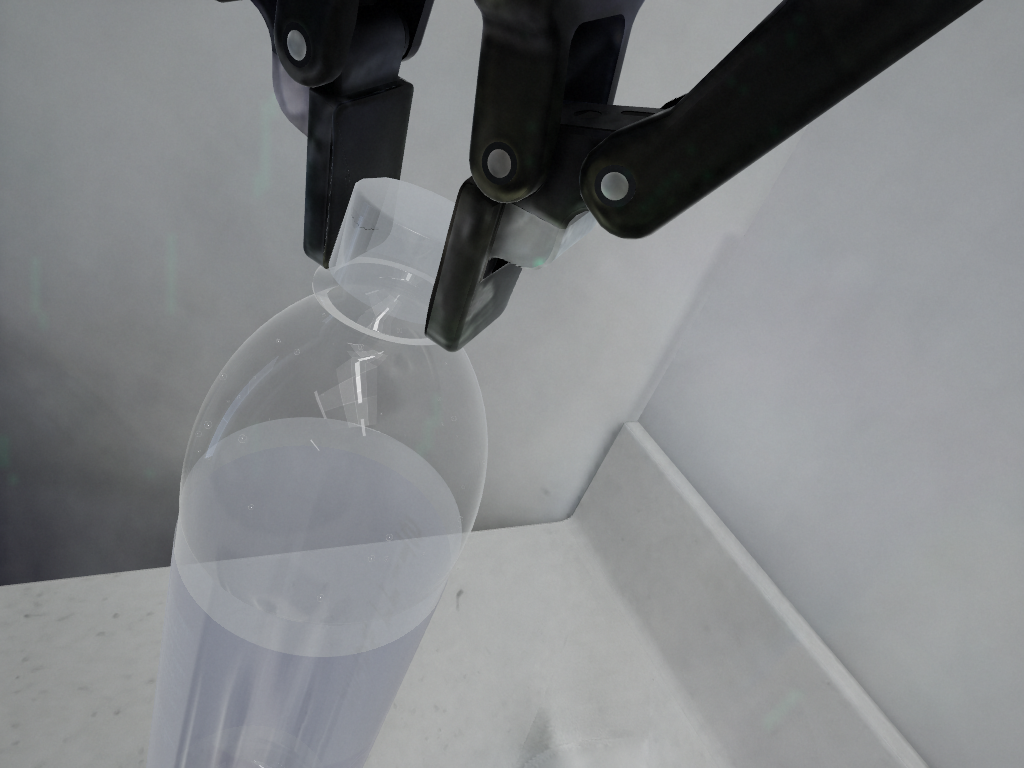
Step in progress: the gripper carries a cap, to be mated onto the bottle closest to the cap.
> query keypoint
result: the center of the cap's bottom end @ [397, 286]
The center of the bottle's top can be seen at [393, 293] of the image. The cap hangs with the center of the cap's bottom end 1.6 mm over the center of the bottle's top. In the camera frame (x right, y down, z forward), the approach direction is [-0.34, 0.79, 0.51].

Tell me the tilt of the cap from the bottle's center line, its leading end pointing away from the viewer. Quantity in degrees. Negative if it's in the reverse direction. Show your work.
Leading end at [397, 286]
10 mm back along its center line: [414, 244]
If it were straight, that would be at [410, 243]
The difference has a component of 0.9 px away from the viewer
At about 1.88 px/mm, that's 0.9 / 1.88 = 0.5 mm
Its top leans asin(0.5 / 10) = 3° that way, so its leading end points toward the viewer
So: -3
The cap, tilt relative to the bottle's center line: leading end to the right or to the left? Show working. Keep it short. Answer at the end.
Leading end at [397, 286]
10 mm back along its center line: [414, 244]
If it were straight, that would be at [410, 243]
The difference has a component of 4.1 px to the right
At about 4.97 px/mm, that's 4.1 / 4.97 = 0.8 mm
Its top leans asin(0.8 / 10) = 5° that way, so its leading end points to the left
So: left
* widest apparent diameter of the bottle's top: 160 px
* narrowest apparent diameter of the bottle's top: 71 px
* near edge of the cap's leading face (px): [389, 315]
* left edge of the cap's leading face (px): [330, 259]
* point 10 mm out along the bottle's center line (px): [405, 251]
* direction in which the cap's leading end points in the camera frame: [-0.42, 0.79, 0.45]
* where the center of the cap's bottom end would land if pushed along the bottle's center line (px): [396, 292]
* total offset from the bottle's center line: 0.8 mm
